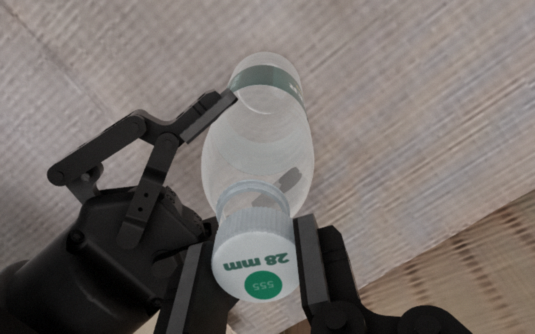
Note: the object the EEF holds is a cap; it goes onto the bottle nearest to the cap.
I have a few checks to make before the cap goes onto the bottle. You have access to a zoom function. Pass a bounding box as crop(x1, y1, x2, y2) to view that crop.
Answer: crop(190, 120, 350, 280)
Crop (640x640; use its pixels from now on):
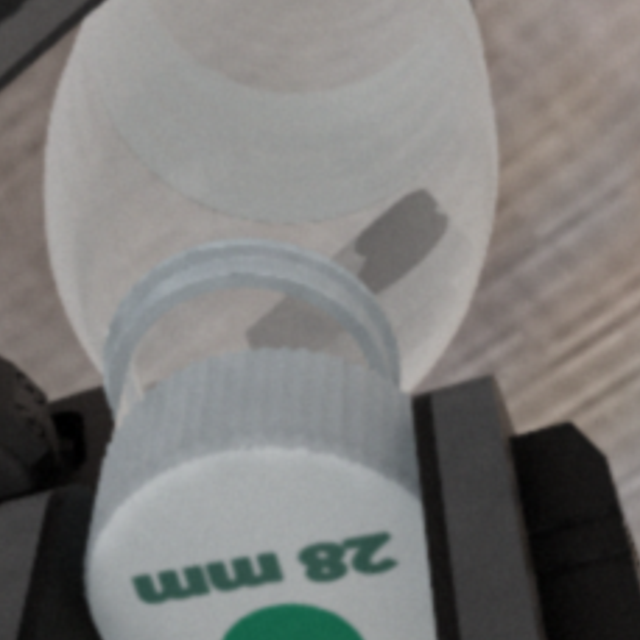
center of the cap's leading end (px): (278,495)
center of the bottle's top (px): (242,465)
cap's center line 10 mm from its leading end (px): (273,571)
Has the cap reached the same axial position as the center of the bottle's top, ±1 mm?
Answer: no
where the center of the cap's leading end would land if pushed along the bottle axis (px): (286,396)
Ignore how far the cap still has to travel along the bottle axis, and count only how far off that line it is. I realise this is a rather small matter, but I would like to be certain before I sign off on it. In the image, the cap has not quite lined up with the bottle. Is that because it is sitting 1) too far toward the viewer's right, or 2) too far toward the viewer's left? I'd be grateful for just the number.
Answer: 1
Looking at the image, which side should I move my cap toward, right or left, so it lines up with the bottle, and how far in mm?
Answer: Left, 4 mm
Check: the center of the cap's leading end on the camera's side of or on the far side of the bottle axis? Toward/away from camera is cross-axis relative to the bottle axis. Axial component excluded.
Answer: camera's side
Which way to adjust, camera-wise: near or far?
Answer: Far.
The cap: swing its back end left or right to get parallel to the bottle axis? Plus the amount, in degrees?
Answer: 1° left
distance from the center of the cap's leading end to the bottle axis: 9 mm
